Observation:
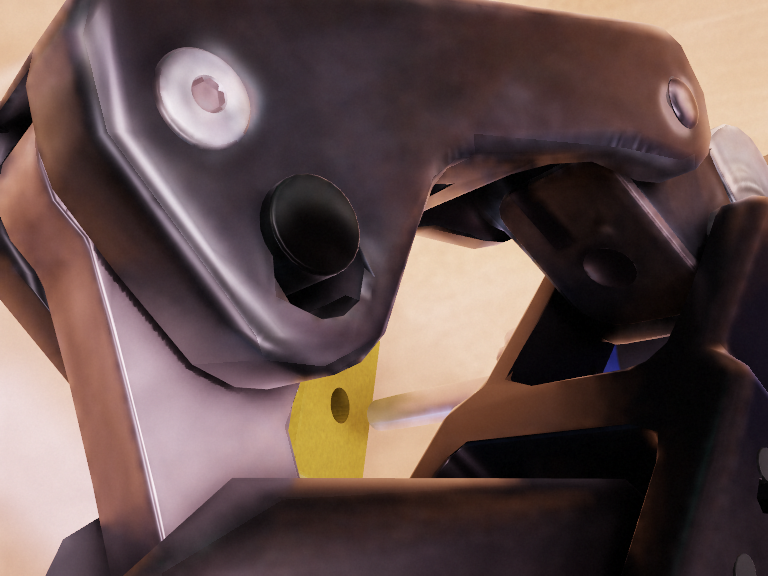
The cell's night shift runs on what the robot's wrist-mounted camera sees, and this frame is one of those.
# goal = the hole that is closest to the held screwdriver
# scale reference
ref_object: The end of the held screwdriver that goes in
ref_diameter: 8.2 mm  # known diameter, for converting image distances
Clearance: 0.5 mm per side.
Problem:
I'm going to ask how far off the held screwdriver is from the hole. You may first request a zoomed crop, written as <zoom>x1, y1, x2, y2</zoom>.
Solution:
<zoom>270, 310, 490, 530</zoom>
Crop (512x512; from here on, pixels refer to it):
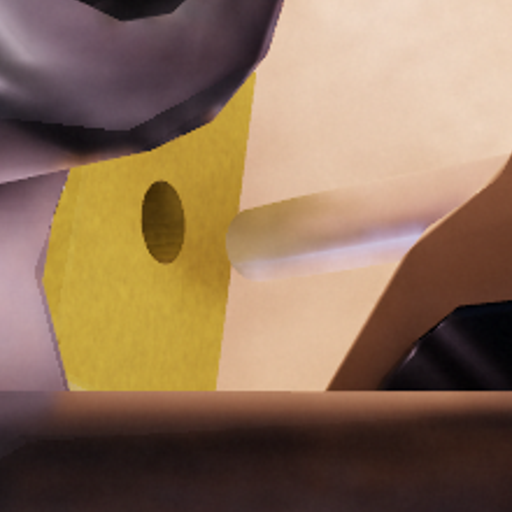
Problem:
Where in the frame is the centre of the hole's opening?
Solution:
(163, 222)
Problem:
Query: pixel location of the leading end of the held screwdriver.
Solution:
(254, 244)
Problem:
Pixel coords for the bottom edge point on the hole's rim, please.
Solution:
(166, 265)
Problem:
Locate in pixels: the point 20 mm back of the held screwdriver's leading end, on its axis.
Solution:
(380, 221)
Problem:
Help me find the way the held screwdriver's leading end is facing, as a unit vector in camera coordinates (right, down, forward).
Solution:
[-0.61, 0.23, 0.76]
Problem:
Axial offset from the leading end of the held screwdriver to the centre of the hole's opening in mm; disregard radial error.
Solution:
11.1 mm
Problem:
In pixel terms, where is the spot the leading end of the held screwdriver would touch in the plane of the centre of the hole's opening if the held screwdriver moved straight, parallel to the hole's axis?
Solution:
(164, 250)
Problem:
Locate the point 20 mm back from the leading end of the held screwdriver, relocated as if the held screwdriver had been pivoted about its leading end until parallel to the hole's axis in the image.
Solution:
(430, 233)
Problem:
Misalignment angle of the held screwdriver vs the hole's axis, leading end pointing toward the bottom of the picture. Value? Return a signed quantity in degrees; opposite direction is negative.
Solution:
4
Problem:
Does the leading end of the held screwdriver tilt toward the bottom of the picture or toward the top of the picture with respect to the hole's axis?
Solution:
Down
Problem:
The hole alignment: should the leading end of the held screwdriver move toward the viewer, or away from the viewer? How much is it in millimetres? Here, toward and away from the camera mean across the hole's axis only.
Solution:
0.2 mm away
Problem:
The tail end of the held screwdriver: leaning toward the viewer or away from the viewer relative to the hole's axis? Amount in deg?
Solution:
24° toward
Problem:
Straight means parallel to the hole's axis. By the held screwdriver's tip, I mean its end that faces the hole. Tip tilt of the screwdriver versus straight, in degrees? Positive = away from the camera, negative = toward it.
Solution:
+24°
